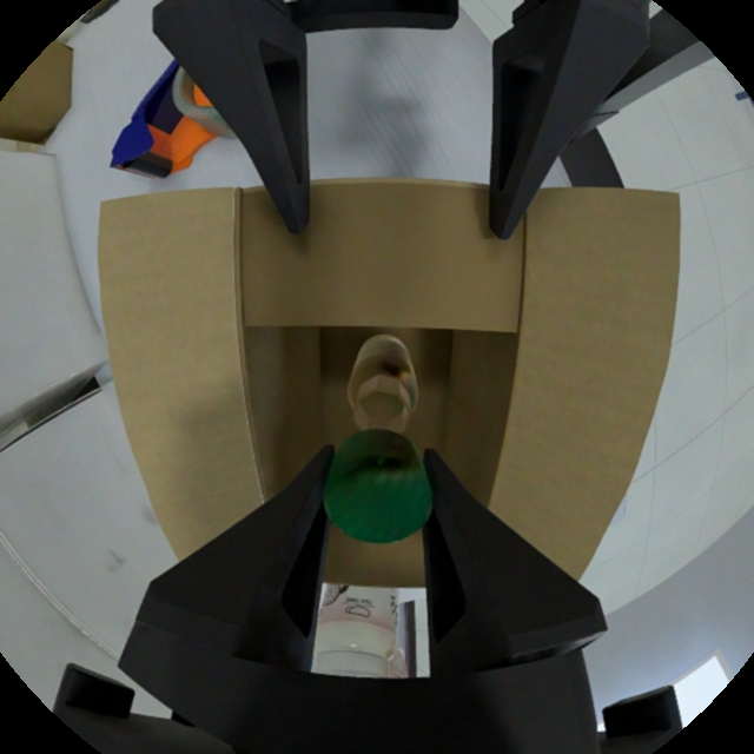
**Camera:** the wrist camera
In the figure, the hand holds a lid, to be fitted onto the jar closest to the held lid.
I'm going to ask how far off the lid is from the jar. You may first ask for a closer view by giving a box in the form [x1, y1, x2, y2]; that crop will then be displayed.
[290, 340, 500, 550]
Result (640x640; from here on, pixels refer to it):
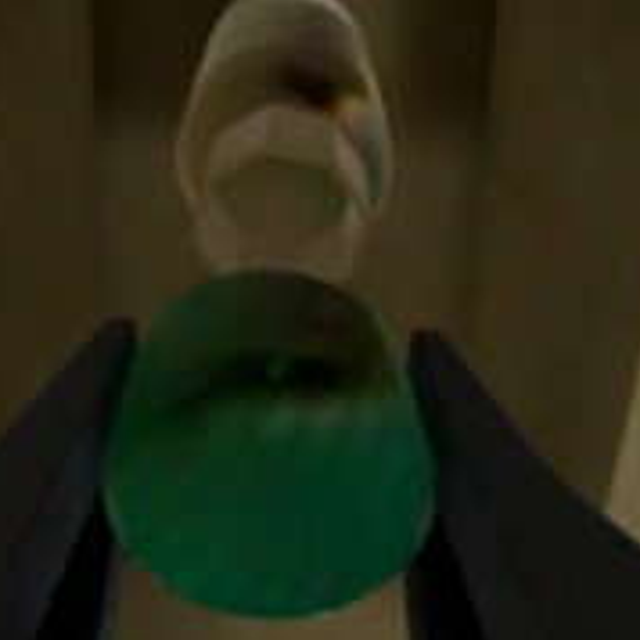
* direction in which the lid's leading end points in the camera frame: [0.02, -0.19, 0.98]
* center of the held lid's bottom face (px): x=269, y=396
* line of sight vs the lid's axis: 28°
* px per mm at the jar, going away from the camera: 6.2
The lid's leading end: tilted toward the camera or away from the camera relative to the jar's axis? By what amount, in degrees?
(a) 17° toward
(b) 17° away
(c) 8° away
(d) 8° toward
c
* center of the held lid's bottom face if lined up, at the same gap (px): x=267, y=369
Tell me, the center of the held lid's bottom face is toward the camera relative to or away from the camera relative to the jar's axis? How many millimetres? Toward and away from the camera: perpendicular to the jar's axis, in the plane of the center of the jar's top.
3.8 mm away
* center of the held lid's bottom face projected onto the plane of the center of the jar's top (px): x=281, y=253
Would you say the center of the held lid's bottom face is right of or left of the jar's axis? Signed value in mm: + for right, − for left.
0.4
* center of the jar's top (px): x=280, y=230
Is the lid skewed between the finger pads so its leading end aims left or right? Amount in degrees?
0°
